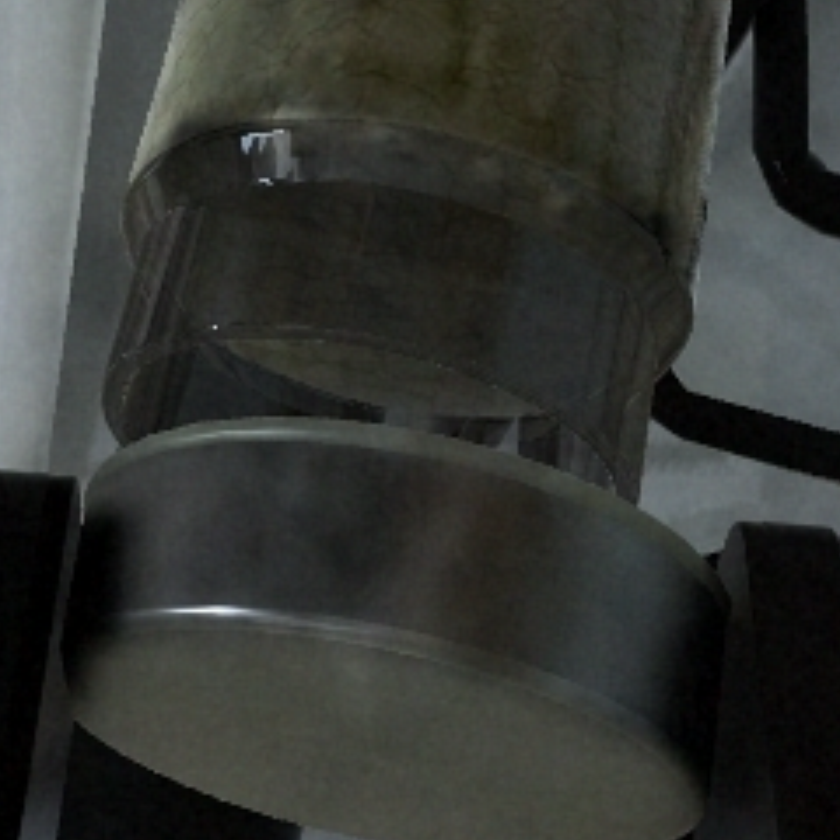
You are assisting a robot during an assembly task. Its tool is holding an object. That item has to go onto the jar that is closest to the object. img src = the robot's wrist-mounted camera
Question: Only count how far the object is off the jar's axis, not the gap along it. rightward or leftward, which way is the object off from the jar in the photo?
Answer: rightward
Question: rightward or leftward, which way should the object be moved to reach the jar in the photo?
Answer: leftward
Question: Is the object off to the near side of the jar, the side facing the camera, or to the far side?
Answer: far
